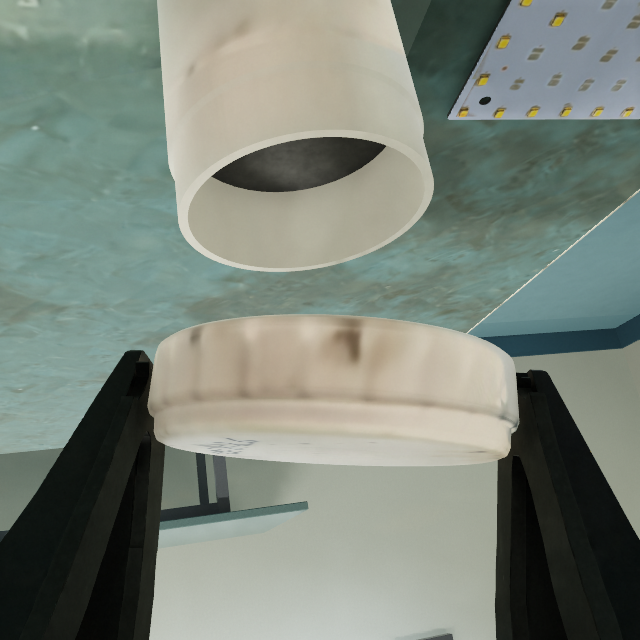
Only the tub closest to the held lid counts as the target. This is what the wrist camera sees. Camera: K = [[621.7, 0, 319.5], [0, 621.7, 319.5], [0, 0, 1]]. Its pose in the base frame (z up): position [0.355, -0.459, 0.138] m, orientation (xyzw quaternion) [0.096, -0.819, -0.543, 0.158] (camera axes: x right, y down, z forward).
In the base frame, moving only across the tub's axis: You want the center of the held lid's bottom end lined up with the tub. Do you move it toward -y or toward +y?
+y

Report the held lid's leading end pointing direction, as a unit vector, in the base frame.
[-0.16, -0.14, -0.98]

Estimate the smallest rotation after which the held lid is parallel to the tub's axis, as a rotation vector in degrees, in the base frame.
[8, -9, 0]

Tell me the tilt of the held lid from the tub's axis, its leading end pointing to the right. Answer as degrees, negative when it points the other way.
+12

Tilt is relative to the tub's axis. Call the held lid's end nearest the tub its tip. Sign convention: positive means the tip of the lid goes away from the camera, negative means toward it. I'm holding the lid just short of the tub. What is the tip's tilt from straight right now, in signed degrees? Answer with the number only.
-4

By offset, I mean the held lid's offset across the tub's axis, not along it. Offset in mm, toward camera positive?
5.2 mm

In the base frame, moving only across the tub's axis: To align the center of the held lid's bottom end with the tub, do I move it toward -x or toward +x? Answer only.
-x

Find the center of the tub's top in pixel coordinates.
[307, 213]

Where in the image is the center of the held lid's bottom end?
[333, 364]

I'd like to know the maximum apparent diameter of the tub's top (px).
259

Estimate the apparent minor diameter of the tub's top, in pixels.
138

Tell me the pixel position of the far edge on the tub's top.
[317, 268]

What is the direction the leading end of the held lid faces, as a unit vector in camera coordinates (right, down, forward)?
[0.05, -0.96, 0.29]

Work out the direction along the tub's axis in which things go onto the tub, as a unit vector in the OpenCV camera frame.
[-0.15, -0.92, 0.36]

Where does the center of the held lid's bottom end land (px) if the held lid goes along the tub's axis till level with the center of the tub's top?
[305, 200]

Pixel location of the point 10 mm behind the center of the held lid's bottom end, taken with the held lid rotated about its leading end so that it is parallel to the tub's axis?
[343, 418]
